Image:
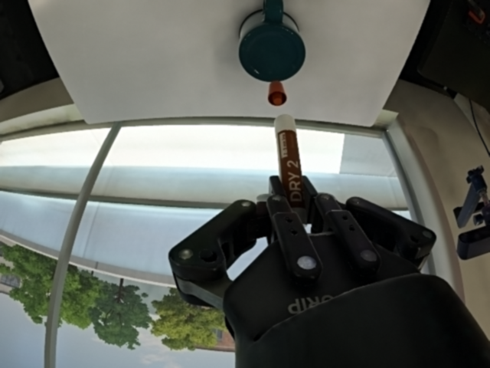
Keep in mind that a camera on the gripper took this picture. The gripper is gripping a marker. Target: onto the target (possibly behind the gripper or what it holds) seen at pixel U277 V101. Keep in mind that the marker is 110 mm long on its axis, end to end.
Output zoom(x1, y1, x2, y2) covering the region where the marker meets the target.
zoom(230, 60, 330, 160)
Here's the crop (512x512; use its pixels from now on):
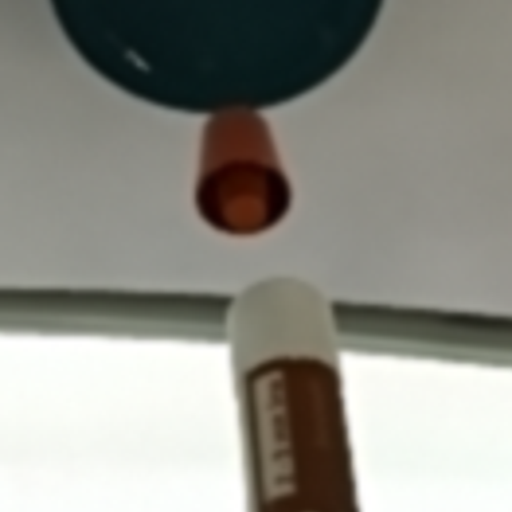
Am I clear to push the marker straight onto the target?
No. Tilt the marker's back end 8 deg toward the camera, pivoting on its leading end. Move the marker 4 mm left and 4 mm away from the camera. Then slide it straight on.
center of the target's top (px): x=245, y=214
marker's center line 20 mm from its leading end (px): x=291, y=406
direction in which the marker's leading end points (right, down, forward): [0.00, -0.91, 0.42]
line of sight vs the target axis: 37 deg
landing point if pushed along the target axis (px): x=263, y=196
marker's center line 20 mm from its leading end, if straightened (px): x=288, y=395
